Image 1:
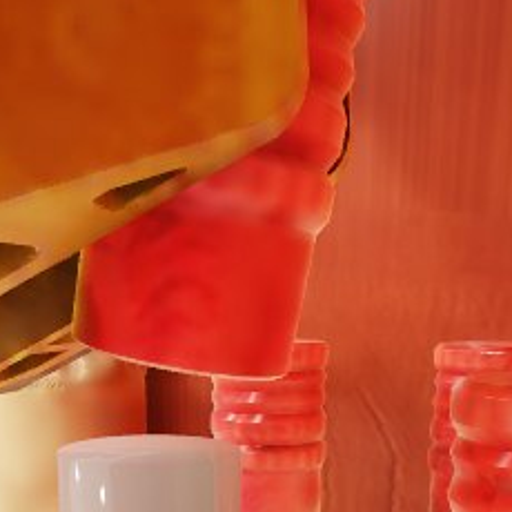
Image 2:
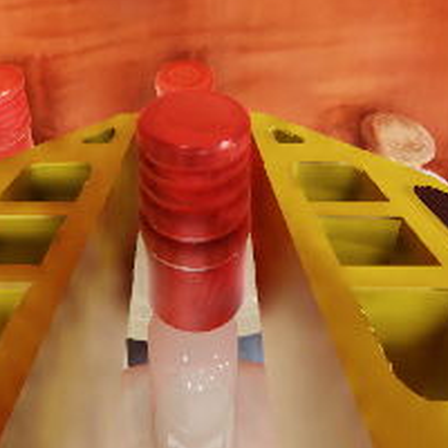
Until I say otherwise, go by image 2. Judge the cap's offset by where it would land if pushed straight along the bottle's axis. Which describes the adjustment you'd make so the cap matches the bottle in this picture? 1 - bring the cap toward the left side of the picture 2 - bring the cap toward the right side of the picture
1

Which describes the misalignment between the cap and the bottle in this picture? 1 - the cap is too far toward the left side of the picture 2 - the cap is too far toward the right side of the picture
2

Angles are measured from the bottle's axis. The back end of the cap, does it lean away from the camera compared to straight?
Yes

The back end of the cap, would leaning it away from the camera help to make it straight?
No

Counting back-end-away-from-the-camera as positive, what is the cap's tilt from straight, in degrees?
11 degrees

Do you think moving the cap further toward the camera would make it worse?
No

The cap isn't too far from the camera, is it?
Yes, it is.
